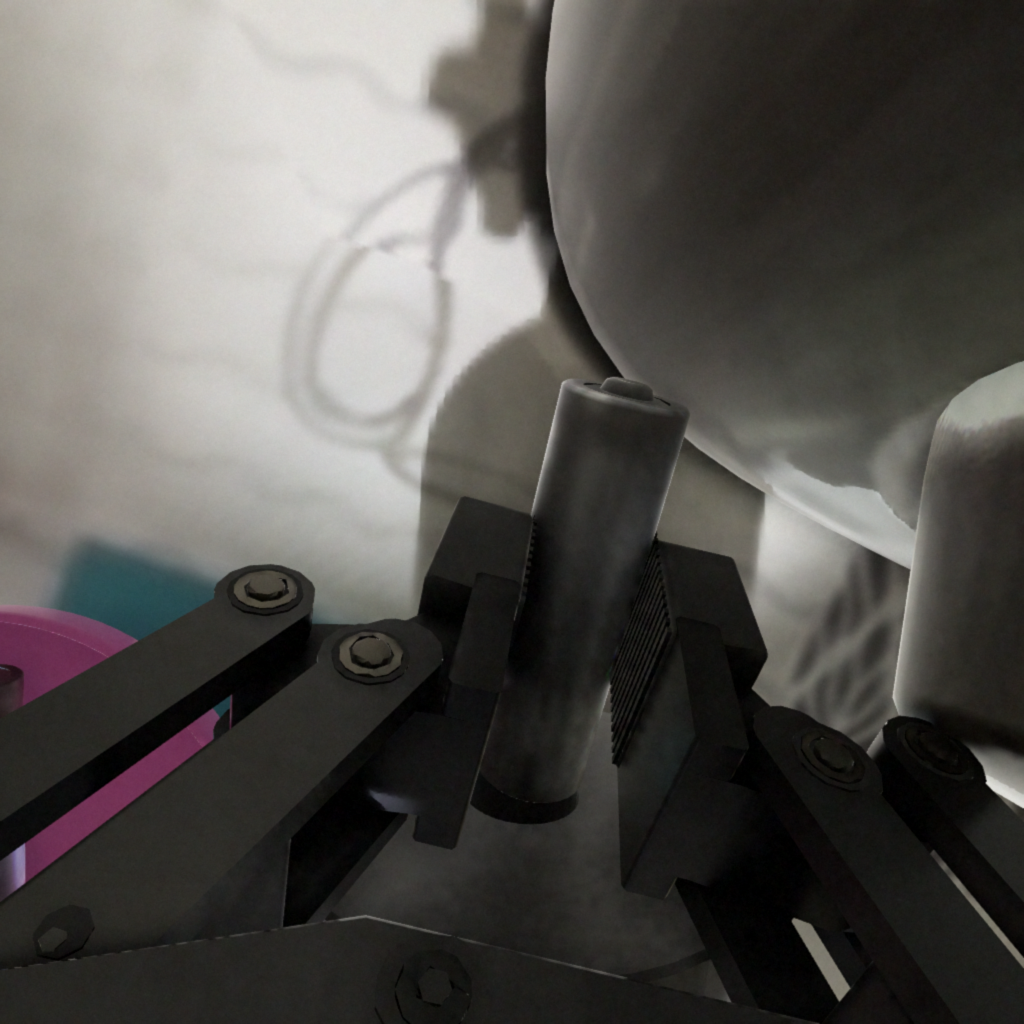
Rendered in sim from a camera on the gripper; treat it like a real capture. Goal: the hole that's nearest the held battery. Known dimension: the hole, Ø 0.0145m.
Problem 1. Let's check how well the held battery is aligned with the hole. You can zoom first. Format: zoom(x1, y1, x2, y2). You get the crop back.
zoom(280, 420, 850, 990)
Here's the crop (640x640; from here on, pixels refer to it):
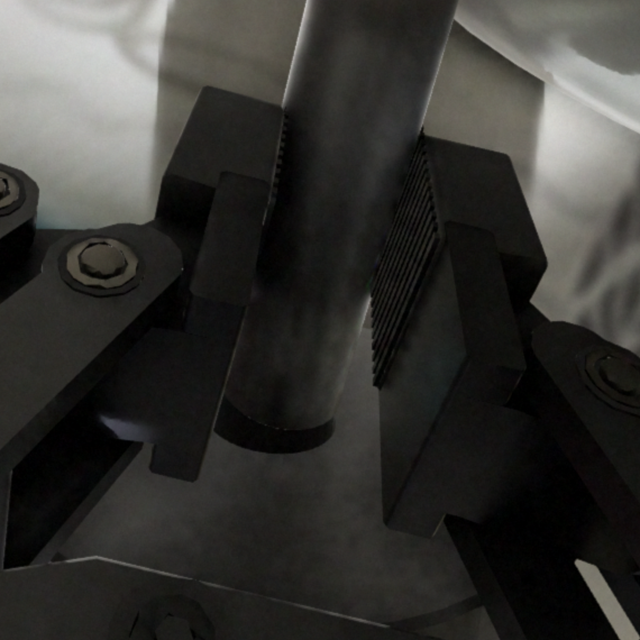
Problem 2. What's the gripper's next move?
Swing the held battery's tail end 8 degrees left and 9 degrees farther from the camera, pivoting on its leading end. Move the held battery 0.06 cm left. Then slide it straight in.
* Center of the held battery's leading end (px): [278, 388]
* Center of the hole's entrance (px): [269, 415]
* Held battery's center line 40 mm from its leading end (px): [370, 40]
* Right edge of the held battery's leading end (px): [338, 403]
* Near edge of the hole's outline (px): [265, 453]
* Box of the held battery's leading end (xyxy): [217, 350, 338, 433]
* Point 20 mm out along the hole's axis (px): [287, 240]
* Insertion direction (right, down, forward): [-0.09, 0.99, 0.14]
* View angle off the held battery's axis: 53 degrees
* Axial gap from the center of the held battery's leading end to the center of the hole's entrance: 0.31 cm
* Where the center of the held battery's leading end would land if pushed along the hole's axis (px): [275, 415]
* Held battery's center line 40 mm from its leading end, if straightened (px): [315, 23]
